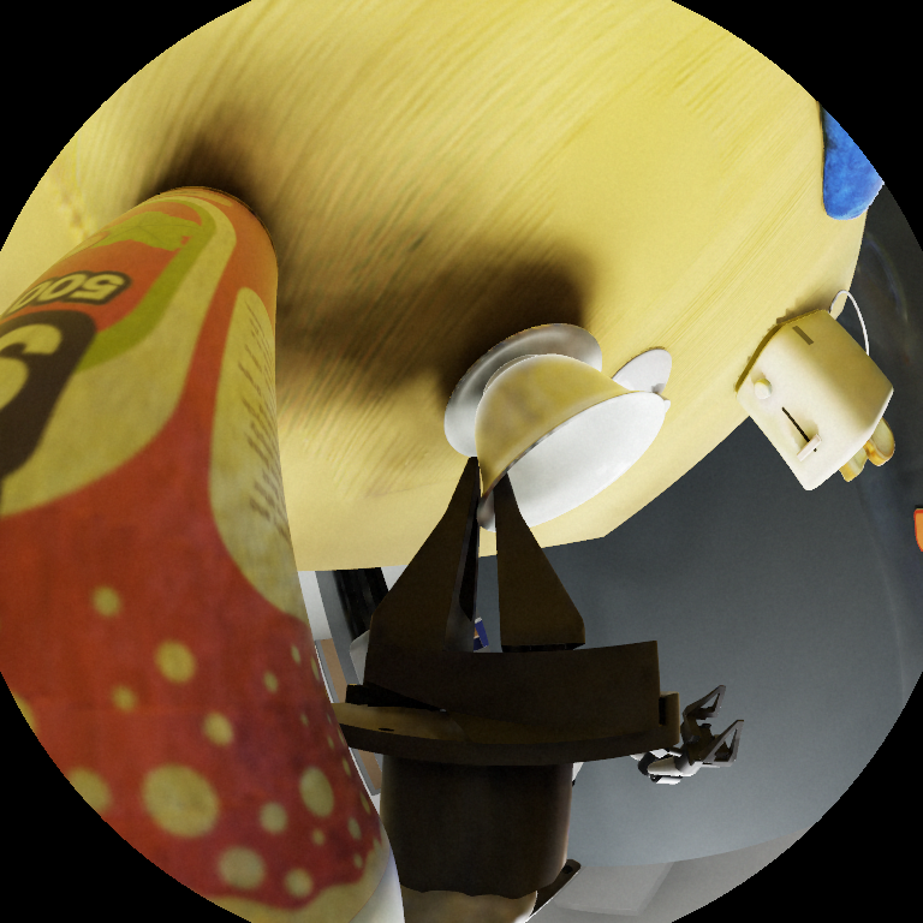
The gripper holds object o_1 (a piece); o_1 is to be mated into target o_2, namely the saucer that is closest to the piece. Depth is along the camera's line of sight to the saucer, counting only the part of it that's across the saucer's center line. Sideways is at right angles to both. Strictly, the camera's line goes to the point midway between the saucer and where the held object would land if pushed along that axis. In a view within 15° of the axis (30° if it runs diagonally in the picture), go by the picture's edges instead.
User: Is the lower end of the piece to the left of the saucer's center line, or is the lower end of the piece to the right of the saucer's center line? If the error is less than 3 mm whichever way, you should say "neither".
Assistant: neither
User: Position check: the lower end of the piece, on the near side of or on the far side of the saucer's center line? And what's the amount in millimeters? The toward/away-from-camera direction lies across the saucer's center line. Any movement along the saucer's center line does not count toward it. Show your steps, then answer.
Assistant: Leading end at (518, 384), saucer at (530, 400)
Gap along the axis ≈ 0.5 mm
Pushed straight in, it lands at (517, 384)
Its miss has a component of 20.8 px to the near side
Scale that way ≈ 1.19 px/mm
Offset = 20.8 / 1.19 = 17.5 mm
Answer: 17.5 mm to the near side
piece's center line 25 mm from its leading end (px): (545, 423)
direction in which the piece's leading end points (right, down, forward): [-0.38, -0.78, 0.50]
